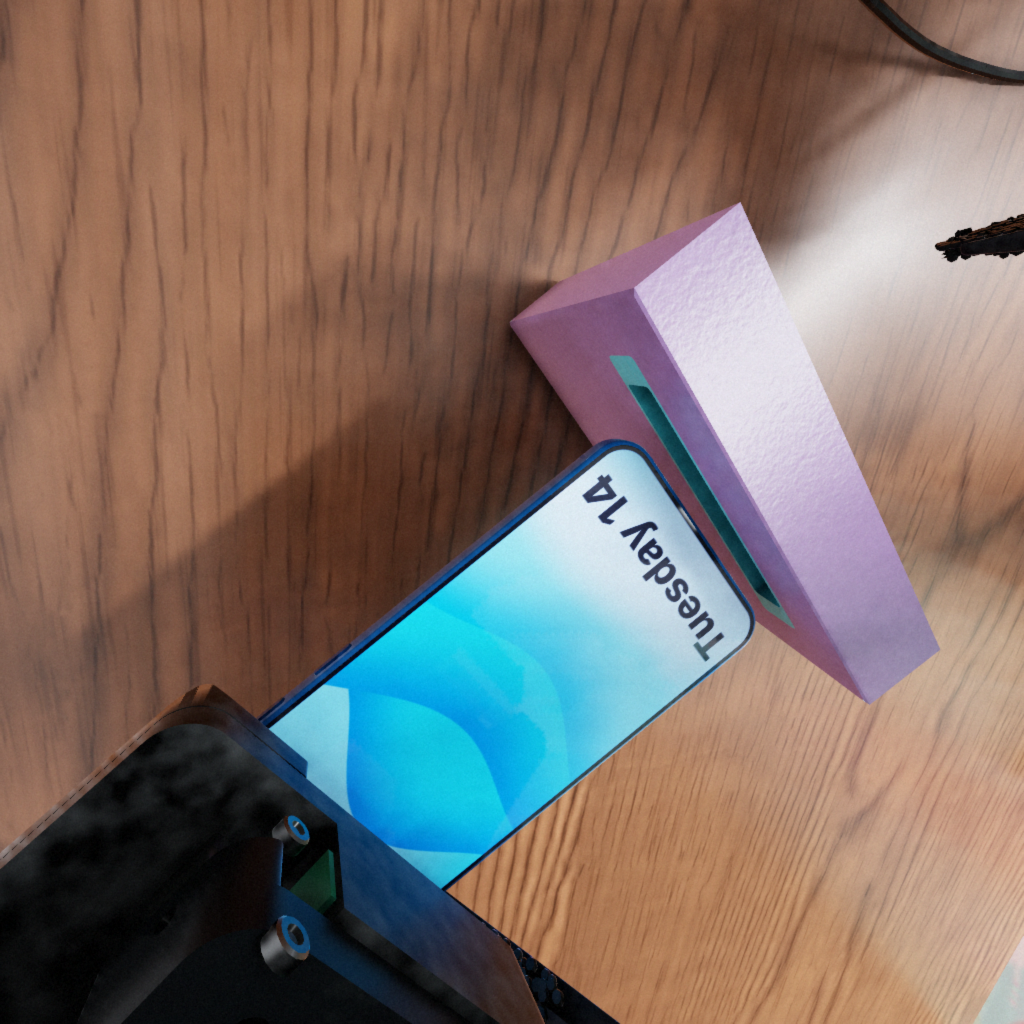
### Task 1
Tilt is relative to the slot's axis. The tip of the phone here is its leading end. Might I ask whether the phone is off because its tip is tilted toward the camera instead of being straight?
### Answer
No
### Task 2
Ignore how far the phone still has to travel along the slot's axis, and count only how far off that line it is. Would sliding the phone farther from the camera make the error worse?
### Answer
Yes
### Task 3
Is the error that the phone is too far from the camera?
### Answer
Yes
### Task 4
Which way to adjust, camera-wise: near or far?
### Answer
Near.
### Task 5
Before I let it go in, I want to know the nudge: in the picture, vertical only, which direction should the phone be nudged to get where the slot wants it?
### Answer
Up
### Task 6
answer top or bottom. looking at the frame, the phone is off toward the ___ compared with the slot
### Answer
bottom
